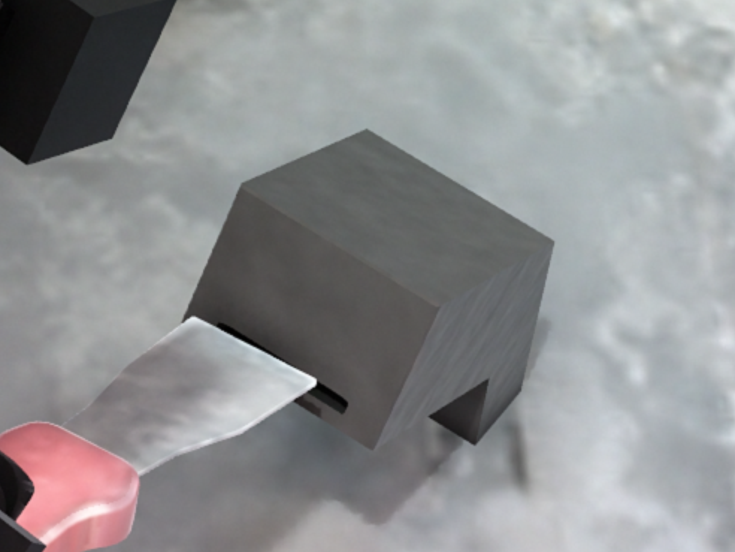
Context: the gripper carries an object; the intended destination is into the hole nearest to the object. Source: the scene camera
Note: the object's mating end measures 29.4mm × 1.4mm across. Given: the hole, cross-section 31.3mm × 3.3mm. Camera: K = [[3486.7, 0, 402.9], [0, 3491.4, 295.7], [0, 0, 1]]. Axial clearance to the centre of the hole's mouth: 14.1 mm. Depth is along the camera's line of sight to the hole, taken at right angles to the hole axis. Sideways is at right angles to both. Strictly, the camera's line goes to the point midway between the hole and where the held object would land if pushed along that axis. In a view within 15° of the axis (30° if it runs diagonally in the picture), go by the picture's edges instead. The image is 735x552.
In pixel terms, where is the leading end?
(255, 349)
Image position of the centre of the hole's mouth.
(280, 367)
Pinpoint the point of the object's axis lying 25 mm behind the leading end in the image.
(184, 398)
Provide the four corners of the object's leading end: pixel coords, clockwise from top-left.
(194, 315), (319, 377), (317, 383), (193, 320)
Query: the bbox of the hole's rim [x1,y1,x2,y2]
[214, 323, 347, 412]
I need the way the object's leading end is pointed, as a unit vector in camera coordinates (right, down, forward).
[0.49, -0.35, 0.79]
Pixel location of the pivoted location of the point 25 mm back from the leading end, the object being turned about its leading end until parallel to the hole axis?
(194, 381)
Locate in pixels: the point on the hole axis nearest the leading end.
(248, 385)
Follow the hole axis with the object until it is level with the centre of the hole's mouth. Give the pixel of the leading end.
(288, 331)
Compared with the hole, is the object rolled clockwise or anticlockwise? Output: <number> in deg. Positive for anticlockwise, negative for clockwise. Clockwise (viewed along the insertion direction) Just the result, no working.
+7
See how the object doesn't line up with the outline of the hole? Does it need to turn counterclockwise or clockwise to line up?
clockwise
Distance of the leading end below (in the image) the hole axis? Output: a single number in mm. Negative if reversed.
-5
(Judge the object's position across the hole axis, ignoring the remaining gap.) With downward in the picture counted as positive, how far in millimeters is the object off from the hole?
-5 mm
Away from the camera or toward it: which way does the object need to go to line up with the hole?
away
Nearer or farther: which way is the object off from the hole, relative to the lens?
Nearer
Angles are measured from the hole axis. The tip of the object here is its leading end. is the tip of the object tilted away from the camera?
no
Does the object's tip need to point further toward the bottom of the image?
Yes
